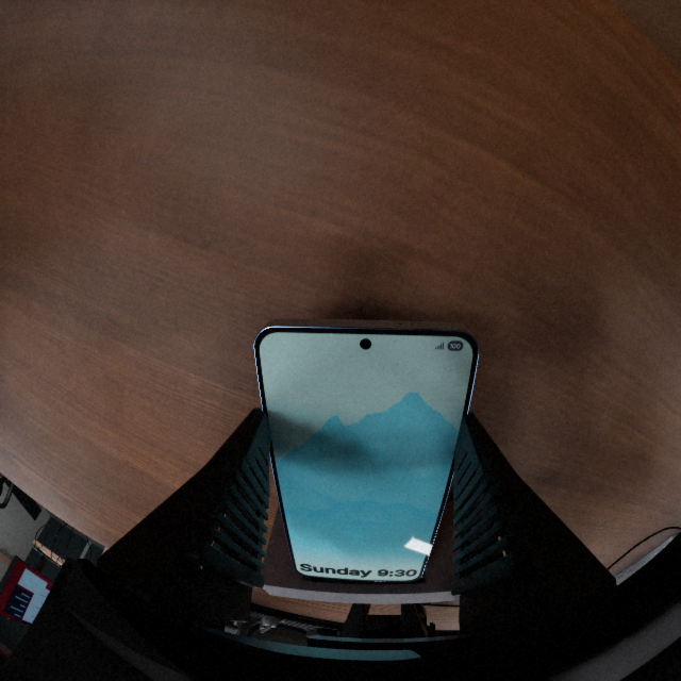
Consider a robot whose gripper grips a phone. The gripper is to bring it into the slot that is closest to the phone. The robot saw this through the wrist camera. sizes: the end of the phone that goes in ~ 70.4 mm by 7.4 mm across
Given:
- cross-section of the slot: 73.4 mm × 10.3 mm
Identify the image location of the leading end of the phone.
(357, 575)
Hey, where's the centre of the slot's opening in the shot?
(363, 576)
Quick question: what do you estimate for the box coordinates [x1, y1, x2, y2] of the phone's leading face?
[300, 565, 413, 582]
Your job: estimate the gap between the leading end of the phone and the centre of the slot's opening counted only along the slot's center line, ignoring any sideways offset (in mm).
8.4 mm
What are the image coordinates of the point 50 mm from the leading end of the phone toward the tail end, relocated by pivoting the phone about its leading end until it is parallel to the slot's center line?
(342, 541)
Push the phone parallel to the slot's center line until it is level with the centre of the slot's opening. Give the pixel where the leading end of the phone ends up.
(359, 580)
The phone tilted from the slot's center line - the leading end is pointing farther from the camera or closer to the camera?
closer
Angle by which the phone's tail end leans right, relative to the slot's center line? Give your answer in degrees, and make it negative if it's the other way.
+12
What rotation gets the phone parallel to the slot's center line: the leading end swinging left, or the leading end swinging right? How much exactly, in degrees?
right, 12°
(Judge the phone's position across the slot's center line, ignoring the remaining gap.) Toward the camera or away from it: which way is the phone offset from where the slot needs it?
Toward
